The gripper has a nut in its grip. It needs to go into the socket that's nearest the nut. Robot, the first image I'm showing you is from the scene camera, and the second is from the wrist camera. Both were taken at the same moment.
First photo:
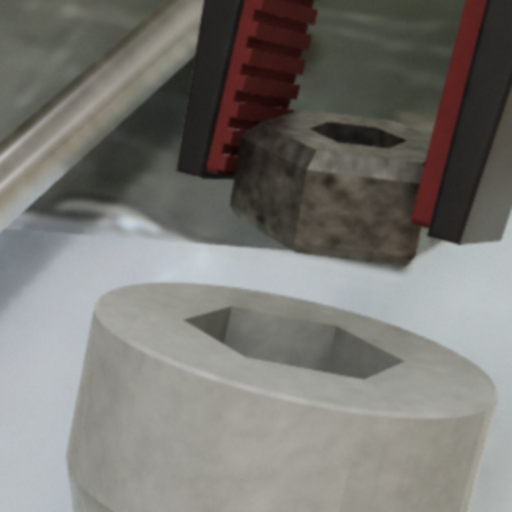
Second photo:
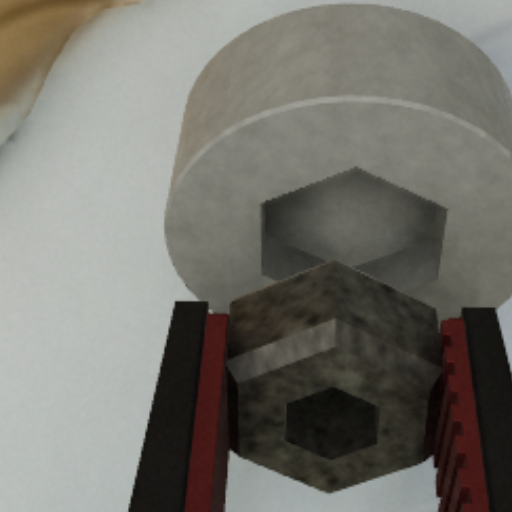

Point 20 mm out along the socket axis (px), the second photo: (354, 344)
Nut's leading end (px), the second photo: (331, 338)
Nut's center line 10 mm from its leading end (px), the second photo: (331, 391)
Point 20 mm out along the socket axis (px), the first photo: (320, 219)
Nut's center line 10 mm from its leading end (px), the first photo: (351, 169)
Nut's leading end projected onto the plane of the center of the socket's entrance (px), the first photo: (314, 347)
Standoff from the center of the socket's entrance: 19.1 mm
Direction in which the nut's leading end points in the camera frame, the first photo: [-0.11, 0.94, 0.32]
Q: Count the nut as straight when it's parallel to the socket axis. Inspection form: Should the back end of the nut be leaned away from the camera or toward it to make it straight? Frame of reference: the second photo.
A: The back end should be leaned 7.4° away from the camera.
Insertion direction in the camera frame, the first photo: [-0.17, 0.96, 0.21]
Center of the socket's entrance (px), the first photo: (293, 340)
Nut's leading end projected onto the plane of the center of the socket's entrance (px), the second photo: (330, 242)
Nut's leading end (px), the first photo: (340, 231)
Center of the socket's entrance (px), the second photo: (351, 243)
